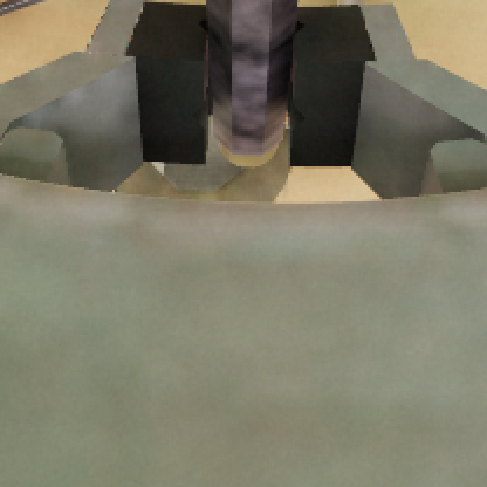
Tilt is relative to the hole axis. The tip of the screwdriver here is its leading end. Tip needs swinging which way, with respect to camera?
Away from the camera.
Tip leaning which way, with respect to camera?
Toward the camera.
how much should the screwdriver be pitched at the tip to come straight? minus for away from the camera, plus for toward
-3°
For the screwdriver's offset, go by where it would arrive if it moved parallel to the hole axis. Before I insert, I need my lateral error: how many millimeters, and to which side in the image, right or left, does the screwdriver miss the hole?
9 mm, right
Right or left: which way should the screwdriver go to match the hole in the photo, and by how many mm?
Left, 9 mm
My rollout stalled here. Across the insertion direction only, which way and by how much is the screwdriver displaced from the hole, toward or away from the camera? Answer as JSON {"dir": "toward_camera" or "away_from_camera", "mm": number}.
{"dir": "toward_camera", "mm": 1}
